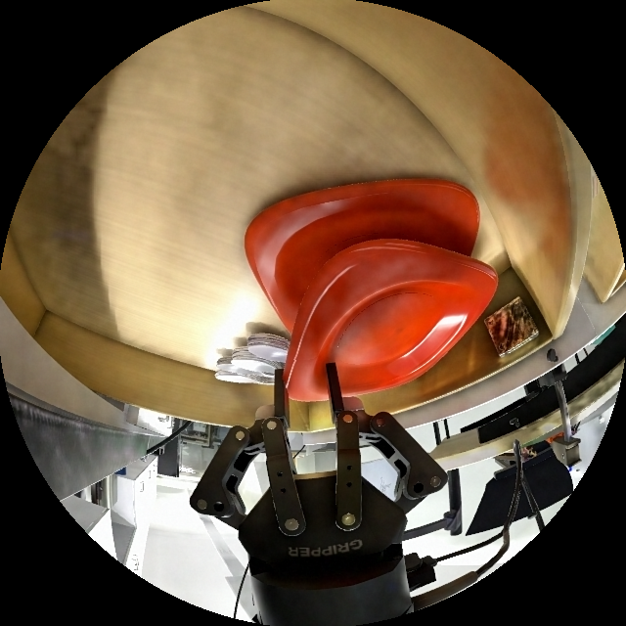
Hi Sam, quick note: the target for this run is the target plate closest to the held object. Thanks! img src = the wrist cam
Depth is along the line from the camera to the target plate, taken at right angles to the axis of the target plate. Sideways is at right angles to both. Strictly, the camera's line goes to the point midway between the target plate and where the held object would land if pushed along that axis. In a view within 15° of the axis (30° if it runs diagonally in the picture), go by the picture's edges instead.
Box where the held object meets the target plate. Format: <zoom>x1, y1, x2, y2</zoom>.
<zoom>220, 90, 510, 380</zoom>
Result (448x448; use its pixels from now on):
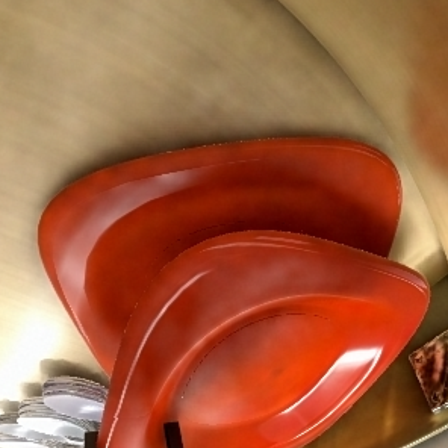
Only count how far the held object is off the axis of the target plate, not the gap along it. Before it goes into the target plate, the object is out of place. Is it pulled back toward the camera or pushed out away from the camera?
Pushed out
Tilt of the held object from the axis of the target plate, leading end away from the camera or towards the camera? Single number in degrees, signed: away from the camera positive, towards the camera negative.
2
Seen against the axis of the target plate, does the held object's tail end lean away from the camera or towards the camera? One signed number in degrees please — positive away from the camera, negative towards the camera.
-2
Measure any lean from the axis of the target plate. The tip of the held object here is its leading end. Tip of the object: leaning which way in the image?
Left
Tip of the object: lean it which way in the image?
Right
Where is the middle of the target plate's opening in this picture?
[238, 309]
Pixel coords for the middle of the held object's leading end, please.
[262, 376]
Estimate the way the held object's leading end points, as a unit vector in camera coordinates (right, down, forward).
[-0.22, -0.72, 0.66]
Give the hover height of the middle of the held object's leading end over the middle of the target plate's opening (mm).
28.1 mm
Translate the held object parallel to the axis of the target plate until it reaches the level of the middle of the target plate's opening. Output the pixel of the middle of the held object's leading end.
[249, 328]
